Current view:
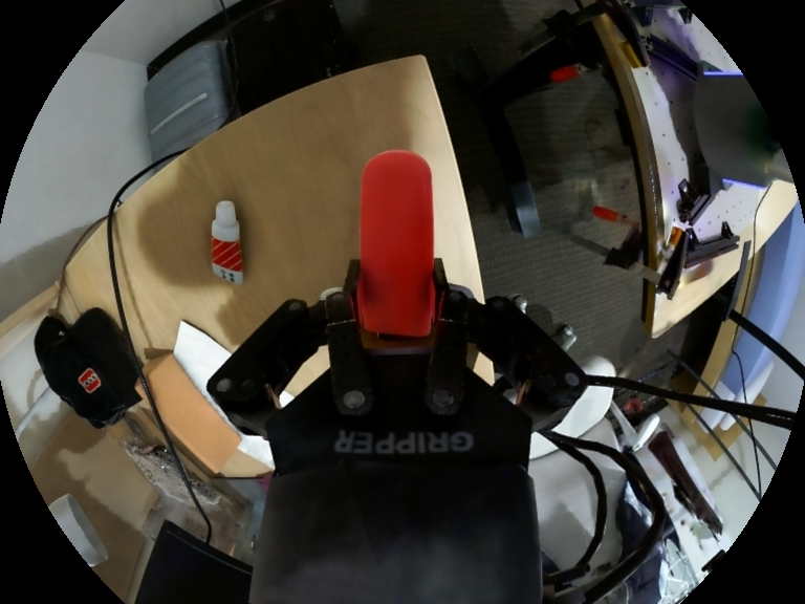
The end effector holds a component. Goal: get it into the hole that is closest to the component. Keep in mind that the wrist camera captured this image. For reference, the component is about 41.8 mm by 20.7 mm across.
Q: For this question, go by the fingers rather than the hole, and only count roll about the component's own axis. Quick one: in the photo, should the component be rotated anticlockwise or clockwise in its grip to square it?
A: It should be rotated anticlockwise in its grip.

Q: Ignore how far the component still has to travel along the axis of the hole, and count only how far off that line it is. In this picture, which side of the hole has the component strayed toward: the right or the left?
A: It has strayed toward the left.

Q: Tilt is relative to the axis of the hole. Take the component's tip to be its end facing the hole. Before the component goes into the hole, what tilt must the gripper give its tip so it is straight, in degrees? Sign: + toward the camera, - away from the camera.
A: -4°

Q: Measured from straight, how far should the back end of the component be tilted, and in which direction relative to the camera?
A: 4°, toward the camera

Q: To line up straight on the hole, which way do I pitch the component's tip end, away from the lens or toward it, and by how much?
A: Away from the lens, 4°

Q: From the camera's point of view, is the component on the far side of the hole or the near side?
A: The near side

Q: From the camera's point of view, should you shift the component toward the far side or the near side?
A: The far side

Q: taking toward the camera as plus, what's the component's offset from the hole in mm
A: +2.4 mm

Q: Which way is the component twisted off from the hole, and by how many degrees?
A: Clockwise, 11°

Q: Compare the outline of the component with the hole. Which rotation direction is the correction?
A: Counterclockwise

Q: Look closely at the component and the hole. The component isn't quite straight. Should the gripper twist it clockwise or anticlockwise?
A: anticlockwise
